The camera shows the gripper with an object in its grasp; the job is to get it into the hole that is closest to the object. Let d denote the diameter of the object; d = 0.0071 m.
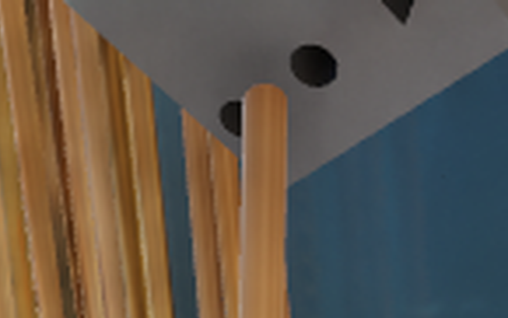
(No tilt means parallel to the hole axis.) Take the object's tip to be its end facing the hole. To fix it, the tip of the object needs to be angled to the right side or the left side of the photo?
It needs to be angled to the right side.

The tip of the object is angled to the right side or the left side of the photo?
It is angled to the left side.

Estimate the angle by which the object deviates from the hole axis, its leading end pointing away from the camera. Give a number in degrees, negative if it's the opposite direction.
-6

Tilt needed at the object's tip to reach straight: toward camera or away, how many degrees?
Away, 6°
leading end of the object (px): (265, 97)
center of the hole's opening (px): (313, 66)
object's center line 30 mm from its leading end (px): (262, 270)
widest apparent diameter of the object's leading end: 44 px
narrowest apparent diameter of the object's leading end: 31 px
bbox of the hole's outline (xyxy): [290, 44, 337, 87]
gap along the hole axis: 8.8 mm
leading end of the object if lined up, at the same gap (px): (301, 107)
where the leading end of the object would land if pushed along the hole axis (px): (277, 56)
